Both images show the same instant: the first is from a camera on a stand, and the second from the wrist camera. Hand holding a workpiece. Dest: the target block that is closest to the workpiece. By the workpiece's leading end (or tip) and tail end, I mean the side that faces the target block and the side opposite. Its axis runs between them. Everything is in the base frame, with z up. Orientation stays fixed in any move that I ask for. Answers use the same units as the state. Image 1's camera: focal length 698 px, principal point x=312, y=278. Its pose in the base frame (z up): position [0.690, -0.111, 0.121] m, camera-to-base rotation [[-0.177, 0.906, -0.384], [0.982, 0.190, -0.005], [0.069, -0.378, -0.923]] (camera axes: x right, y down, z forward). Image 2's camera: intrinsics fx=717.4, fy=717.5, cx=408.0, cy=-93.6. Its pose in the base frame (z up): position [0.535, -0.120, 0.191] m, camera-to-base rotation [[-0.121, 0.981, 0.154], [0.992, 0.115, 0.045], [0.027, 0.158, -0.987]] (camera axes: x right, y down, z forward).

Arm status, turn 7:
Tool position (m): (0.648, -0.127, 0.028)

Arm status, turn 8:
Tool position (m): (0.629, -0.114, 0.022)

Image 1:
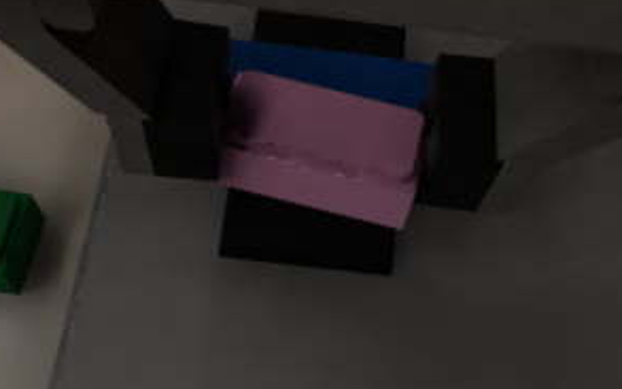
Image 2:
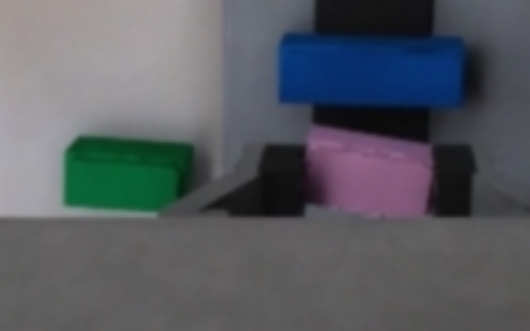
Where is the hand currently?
(0.629, -0.114, 0.022)
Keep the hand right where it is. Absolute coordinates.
(0.629, -0.114, 0.022)
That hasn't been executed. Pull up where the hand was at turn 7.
(0.648, -0.127, 0.028)
